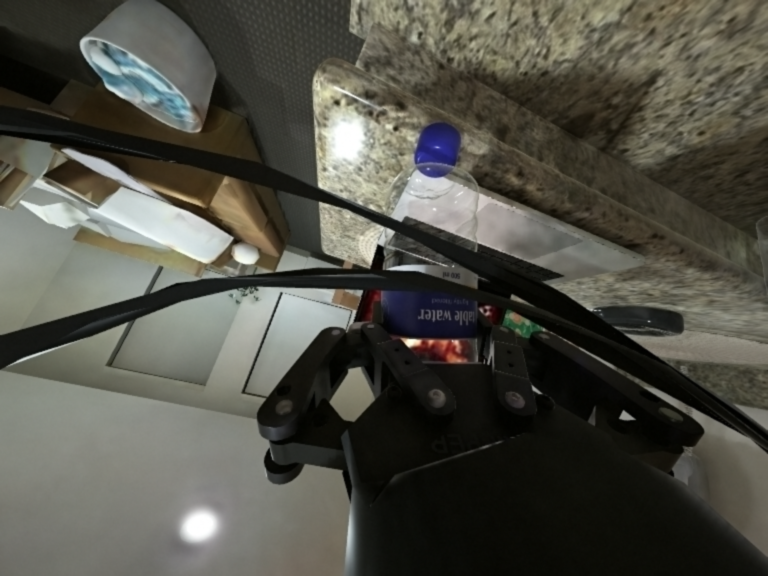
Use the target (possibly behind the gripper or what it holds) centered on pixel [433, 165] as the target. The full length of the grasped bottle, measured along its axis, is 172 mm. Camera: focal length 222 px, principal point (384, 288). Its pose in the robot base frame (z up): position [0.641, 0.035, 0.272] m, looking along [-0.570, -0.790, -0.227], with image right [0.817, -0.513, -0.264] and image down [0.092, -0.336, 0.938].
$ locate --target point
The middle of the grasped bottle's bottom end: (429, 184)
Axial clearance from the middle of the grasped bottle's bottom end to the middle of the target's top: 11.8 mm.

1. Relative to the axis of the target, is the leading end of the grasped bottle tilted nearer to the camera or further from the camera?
Nearer
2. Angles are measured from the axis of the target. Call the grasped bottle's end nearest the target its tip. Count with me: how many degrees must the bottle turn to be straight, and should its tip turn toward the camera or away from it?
10 degrees, away from the camera.
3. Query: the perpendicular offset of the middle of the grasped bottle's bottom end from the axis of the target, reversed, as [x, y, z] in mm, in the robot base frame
[2.4, 4.9, 0.0]
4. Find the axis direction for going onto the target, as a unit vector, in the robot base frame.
[0.00, 0.00, -1.00]
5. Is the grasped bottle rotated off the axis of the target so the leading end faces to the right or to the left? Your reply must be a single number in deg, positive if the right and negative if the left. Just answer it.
-12
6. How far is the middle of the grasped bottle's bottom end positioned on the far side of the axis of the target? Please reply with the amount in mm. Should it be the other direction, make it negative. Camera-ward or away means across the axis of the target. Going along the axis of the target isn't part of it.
+5.4
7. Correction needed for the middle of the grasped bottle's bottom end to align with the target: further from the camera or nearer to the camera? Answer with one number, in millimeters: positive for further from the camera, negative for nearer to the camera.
-5.4
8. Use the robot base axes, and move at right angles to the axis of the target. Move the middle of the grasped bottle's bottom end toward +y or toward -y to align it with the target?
+y
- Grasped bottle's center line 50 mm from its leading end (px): (427, 251)
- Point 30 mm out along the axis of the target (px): (424, 200)
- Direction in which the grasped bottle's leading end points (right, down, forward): [0.04, -1.00, 0.08]
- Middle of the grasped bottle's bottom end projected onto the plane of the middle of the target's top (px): (432, 170)
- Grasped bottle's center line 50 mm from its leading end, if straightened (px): (413, 245)
